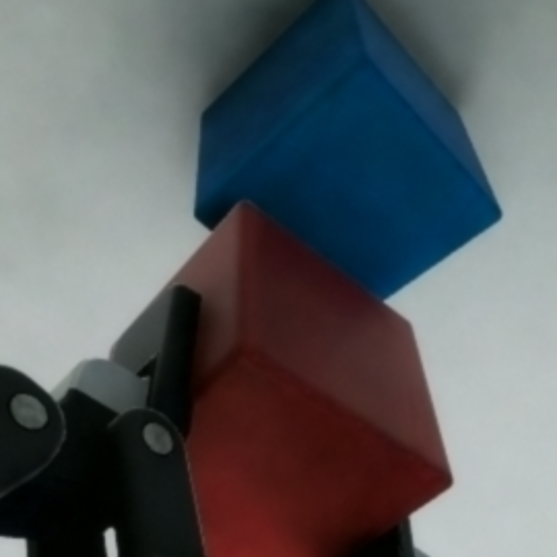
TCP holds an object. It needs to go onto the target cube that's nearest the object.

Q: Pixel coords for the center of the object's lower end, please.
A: (259, 334)

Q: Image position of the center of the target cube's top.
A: (349, 218)

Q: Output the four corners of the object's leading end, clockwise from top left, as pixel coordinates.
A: (243, 193), (414, 322), (272, 442), (108, 346)

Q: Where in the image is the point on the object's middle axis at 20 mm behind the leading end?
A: (260, 392)

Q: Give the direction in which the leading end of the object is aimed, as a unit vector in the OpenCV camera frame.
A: [-0.01, -0.66, 0.75]

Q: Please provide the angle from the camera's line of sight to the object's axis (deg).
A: 37.1

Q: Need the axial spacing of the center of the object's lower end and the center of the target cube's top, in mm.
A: 14

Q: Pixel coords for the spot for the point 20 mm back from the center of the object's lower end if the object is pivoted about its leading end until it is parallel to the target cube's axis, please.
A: (261, 397)

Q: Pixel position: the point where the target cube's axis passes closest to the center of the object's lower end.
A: (356, 255)

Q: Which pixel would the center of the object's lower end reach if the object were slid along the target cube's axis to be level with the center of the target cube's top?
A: (258, 295)

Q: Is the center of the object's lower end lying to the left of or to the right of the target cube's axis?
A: left

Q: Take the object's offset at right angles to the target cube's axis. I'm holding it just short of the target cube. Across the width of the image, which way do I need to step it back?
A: To the right.

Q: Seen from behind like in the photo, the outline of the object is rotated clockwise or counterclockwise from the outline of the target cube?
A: counterclockwise

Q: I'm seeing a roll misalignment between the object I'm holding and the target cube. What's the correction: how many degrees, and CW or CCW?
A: 5.9° CW

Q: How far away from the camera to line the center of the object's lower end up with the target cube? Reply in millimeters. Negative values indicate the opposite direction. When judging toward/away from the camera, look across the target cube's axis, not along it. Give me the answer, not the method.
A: -19

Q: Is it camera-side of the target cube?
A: No.

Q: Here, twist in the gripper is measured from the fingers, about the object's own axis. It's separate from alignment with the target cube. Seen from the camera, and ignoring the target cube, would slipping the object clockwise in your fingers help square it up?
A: Yes

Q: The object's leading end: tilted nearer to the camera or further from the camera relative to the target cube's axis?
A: further

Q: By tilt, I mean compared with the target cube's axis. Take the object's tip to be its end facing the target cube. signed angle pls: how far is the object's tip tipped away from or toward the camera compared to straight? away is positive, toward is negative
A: +4.6°
